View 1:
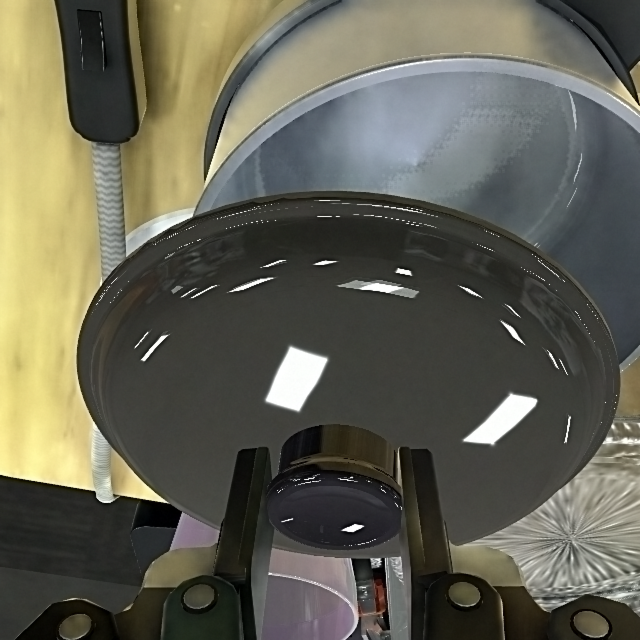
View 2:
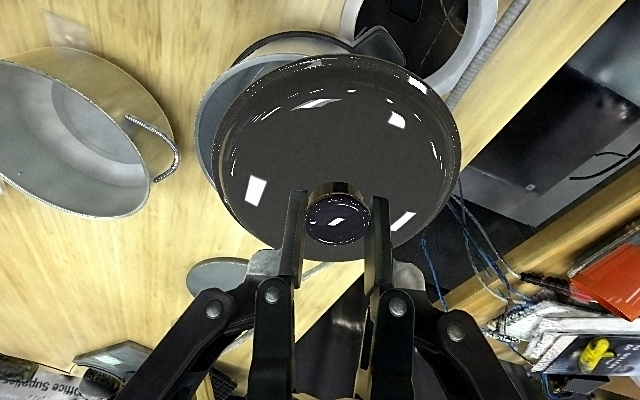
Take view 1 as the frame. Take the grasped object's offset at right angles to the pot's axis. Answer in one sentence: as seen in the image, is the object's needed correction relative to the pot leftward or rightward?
Its needed correction is rightward.

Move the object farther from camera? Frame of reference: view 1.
No

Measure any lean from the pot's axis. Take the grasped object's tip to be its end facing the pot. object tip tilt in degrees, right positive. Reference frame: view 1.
4

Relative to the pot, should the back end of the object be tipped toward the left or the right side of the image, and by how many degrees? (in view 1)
Toward the right side, 4 degrees
